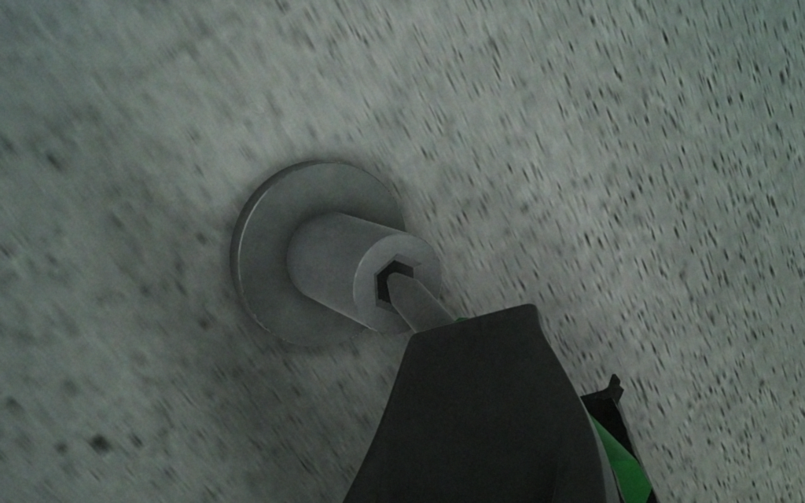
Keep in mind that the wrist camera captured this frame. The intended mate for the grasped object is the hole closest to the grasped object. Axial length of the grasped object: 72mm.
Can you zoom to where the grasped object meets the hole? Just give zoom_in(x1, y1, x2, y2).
zoom_in(290, 180, 480, 370)
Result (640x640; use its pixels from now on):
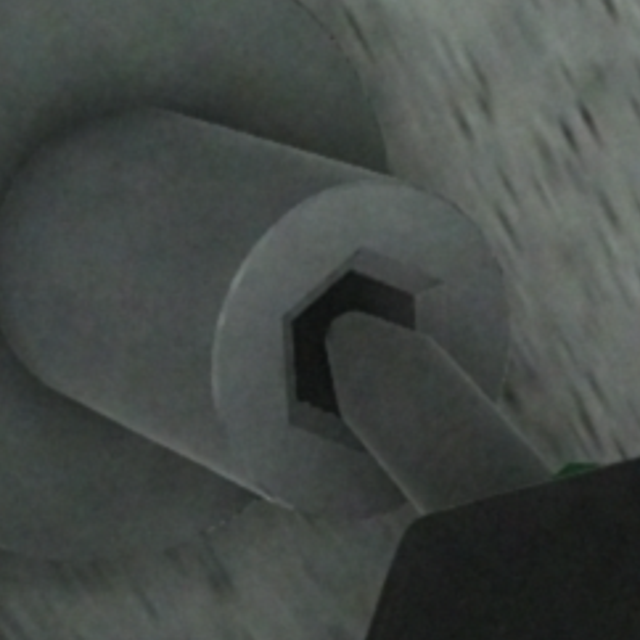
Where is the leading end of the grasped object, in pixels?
(348, 333)
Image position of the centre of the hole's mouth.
(368, 353)
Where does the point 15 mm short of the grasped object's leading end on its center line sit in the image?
(448, 448)
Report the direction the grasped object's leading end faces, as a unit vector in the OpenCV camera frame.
[-0.38, -0.40, 0.83]
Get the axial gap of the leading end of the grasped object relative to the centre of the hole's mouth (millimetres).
6 mm
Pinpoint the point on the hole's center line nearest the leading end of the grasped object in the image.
(420, 373)
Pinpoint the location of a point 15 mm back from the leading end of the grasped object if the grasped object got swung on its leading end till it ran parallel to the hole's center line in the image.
(485, 387)
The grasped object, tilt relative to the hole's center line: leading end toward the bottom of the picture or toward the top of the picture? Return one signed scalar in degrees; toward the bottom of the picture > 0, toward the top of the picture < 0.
-15
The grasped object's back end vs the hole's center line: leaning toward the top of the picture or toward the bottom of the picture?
down
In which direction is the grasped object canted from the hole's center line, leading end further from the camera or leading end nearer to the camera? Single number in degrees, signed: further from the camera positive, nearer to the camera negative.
2
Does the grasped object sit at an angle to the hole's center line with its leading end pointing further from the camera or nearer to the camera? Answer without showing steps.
further
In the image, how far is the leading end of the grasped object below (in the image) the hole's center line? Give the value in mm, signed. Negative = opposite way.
-1
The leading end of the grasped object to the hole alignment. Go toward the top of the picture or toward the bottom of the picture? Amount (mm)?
down, 1 mm
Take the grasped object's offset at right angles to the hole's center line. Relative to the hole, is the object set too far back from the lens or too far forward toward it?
Too far forward toward the lens, 6 mm.
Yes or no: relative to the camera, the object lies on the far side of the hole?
No
